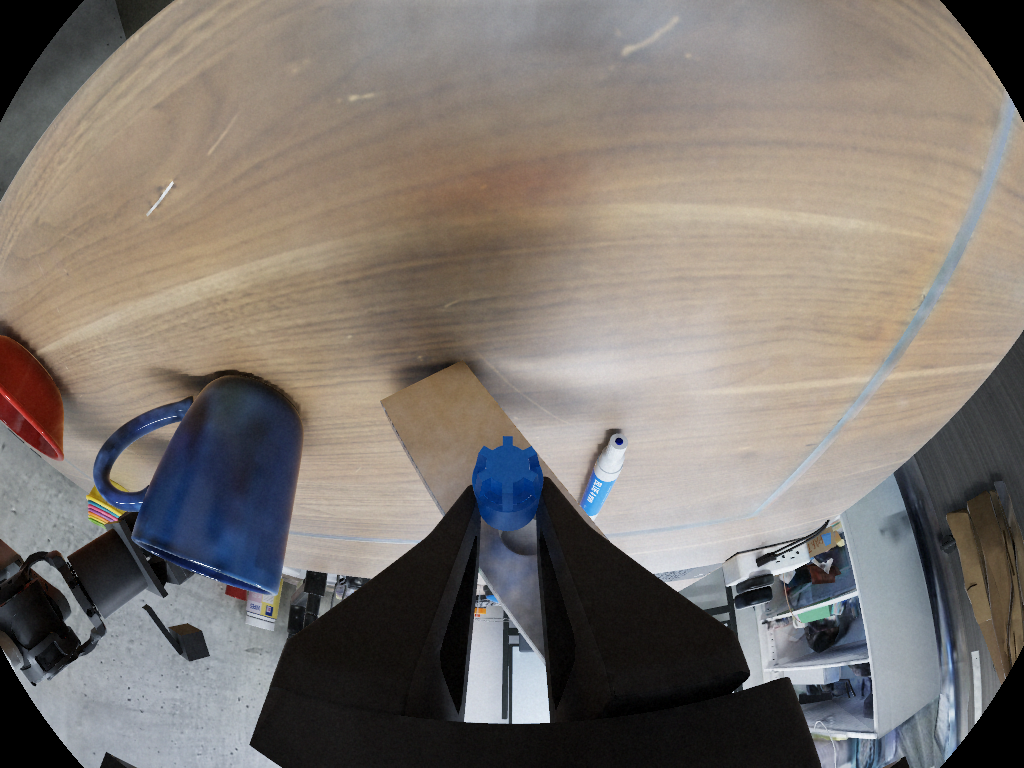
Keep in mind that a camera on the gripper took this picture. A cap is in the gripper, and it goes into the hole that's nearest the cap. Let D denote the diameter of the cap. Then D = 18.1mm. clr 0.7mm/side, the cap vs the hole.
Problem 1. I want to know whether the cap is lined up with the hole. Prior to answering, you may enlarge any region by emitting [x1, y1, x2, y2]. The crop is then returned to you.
[430, 420, 610, 600]
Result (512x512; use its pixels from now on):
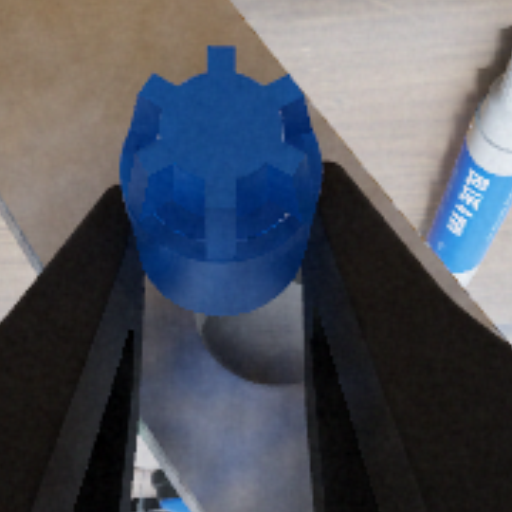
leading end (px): [221, 236]
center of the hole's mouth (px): [276, 308]
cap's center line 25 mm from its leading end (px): [220, 141]
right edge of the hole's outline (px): [358, 308]
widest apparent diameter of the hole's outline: 163 px
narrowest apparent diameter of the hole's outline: 151 px
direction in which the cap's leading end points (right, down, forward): [-0.01, 0.59, 0.81]
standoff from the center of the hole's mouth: 2.0 cm
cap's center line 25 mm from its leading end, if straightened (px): [216, 128]
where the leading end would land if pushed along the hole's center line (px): [223, 295]
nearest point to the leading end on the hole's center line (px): [281, 250]
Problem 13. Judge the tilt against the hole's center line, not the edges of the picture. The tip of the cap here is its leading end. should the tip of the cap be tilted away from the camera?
no
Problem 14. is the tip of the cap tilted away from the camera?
yes
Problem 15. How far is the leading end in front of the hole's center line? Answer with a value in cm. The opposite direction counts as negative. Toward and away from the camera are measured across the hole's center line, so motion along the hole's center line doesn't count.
-0.1
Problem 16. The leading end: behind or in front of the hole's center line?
behind
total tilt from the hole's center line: 2.9°
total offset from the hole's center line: 0.7 cm
